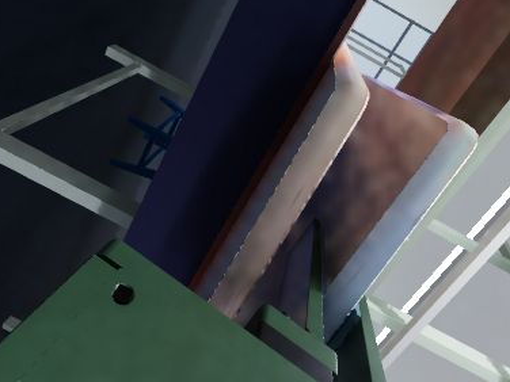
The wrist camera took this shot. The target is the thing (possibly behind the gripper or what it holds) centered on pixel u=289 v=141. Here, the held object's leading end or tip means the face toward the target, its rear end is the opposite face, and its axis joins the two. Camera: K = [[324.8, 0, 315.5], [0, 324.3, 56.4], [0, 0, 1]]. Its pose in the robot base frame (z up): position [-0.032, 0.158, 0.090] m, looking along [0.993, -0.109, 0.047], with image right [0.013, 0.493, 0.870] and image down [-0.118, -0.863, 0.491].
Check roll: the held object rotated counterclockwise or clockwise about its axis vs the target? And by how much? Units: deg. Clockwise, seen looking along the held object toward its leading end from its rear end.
clockwise, 7.8°

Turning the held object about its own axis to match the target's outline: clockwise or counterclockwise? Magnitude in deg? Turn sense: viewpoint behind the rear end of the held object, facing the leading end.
counterclockwise, 7.8°

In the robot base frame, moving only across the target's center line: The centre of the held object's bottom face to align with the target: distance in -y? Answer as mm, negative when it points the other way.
-12

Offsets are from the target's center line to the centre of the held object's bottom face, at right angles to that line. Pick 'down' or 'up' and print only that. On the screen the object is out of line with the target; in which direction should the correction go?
up

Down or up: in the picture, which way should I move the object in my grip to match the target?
up

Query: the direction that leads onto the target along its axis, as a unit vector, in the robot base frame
[0.00, 0.00, -1.00]

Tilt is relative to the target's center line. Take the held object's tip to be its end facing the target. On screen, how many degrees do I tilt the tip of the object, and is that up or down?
7.5°, down

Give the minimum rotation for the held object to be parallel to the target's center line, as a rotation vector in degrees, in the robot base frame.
[-7, 2, 0]

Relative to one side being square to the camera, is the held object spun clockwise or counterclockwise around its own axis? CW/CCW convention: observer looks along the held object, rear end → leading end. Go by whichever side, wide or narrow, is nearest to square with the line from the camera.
counterclockwise

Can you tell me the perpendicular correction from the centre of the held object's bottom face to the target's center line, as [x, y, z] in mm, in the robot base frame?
[-4.6, 11.9, 0.0]
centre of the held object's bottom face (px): (314, 168)
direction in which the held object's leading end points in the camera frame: [-0.80, -0.60, -0.02]
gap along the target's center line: 30 mm
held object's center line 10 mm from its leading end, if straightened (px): (325, 174)
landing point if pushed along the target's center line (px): (283, 151)
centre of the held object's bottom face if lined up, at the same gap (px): (321, 159)
